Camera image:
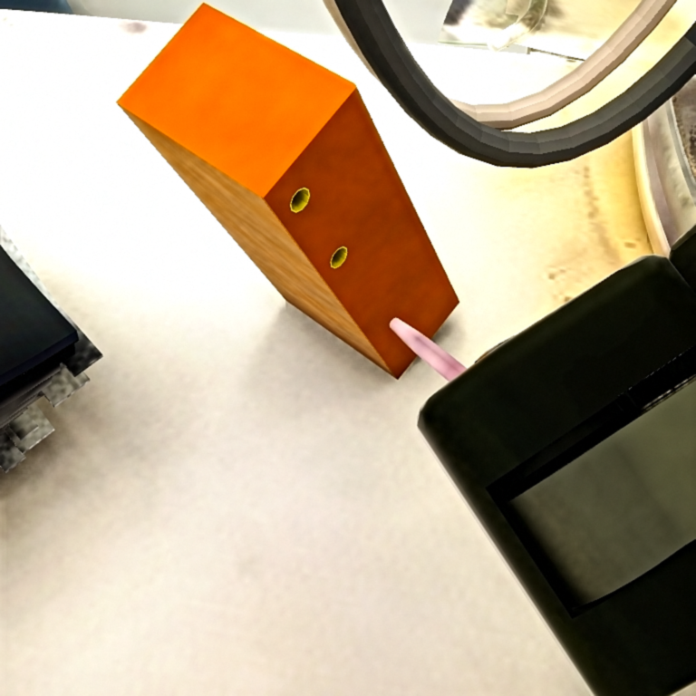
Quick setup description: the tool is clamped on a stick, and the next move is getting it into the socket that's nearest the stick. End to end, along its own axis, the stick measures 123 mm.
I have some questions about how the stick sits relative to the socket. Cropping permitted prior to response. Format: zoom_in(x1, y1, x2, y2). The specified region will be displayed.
zoom_in(230, 180, 470, 420)
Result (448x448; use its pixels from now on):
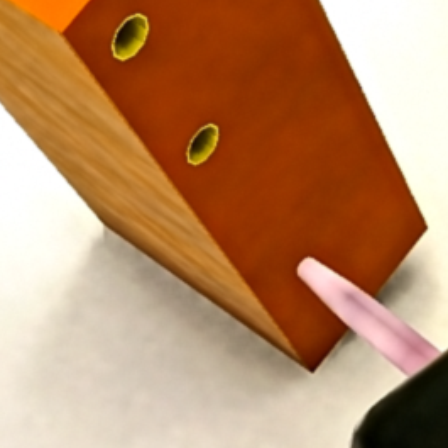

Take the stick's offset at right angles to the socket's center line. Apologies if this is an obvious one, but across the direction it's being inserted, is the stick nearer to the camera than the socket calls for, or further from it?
nearer

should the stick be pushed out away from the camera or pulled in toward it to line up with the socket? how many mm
pushed out away from the camera, 3 mm

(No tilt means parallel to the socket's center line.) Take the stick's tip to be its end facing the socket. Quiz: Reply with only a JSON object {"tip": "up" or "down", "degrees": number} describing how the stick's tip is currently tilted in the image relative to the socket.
{"tip": "up", "degrees": 4.1}

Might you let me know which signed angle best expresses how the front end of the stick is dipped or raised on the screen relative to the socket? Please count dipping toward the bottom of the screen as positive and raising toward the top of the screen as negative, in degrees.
-4.1°

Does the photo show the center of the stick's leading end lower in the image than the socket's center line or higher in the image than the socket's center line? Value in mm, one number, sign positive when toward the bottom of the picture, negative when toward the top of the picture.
+5

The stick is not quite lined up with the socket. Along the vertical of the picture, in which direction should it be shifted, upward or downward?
Upward

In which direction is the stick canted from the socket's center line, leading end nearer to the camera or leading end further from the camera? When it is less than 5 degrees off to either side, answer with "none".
Further

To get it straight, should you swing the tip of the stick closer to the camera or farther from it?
closer

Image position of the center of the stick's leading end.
(305, 266)

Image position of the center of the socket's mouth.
(202, 144)

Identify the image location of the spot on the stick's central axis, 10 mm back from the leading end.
(362, 313)

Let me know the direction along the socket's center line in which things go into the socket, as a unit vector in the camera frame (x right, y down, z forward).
[-0.72, -0.51, 0.46]

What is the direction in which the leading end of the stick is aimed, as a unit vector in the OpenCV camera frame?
[-0.60, -0.53, 0.60]

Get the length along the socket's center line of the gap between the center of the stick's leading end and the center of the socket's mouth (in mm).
22

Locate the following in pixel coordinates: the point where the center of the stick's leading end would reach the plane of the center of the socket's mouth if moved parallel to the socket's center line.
(169, 174)

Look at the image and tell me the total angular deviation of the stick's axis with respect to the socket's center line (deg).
10.2
